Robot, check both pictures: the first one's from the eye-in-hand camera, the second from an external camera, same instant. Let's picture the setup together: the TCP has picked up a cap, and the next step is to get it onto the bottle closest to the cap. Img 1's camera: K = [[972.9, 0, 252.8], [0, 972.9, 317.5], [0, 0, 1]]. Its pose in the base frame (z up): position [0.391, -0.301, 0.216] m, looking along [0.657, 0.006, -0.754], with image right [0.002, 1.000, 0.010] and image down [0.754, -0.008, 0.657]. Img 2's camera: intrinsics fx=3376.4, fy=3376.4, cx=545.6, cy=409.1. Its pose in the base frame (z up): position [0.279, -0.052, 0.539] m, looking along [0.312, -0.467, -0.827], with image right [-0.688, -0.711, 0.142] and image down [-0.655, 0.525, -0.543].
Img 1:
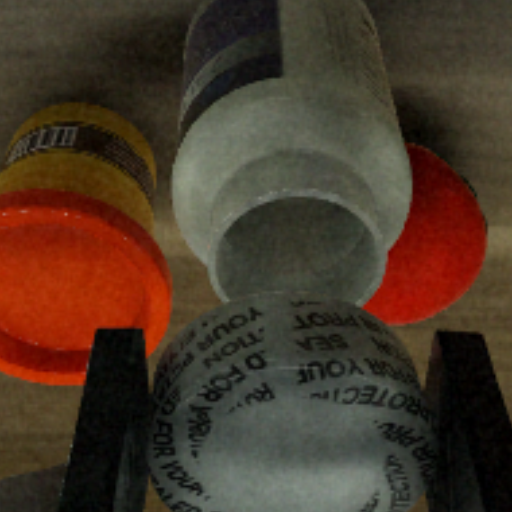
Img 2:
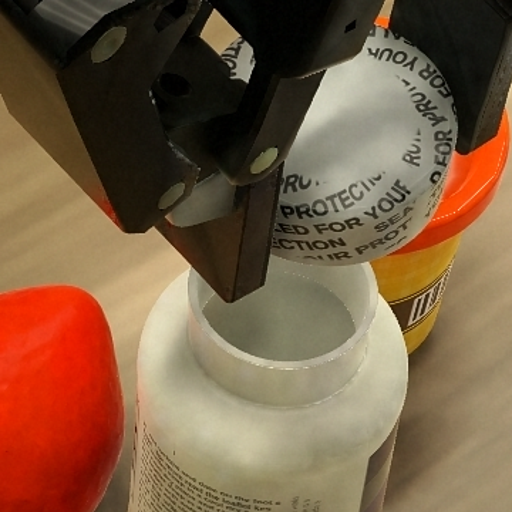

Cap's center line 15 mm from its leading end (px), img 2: (331, 115)
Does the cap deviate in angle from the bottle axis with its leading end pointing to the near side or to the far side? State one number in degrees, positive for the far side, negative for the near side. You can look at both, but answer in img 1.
1
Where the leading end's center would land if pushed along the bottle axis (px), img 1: (276, 257)
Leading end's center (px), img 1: (281, 384)
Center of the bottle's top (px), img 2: (283, 289)
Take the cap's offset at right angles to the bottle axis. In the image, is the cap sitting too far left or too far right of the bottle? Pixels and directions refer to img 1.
Left
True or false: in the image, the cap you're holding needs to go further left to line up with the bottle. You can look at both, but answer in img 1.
False
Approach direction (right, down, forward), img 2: [-0.14, 0.54, 0.83]
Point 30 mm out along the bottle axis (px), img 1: (305, 386)
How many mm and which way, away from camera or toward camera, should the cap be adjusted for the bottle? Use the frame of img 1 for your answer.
2.0 mm away from the camera.
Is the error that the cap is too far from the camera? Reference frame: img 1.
No
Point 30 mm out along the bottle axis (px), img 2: (298, 180)
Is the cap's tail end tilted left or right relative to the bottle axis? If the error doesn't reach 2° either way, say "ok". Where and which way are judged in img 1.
ok
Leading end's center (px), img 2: (323, 171)
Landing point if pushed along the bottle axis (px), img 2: (306, 285)
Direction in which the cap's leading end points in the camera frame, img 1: [-0.03, -0.64, 0.76]
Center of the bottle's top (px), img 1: (296, 265)
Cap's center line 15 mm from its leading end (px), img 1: (287, 460)
